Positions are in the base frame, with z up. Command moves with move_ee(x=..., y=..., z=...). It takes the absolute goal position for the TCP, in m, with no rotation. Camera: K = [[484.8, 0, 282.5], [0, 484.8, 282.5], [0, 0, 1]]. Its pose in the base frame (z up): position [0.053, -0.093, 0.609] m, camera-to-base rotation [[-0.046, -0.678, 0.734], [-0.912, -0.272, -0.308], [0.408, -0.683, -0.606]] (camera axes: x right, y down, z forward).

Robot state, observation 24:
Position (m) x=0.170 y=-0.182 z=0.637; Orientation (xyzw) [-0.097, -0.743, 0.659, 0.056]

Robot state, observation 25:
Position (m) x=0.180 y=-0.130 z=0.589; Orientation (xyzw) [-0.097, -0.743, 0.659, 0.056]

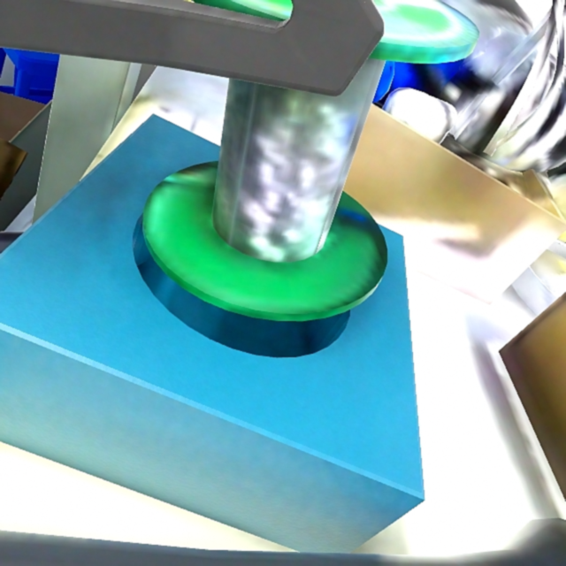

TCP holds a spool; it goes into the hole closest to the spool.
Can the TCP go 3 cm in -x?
move_ee(x=0.150, y=-0.130, z=0.589)

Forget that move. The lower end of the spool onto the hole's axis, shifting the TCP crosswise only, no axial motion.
move_ee(x=0.181, y=-0.130, z=0.589)
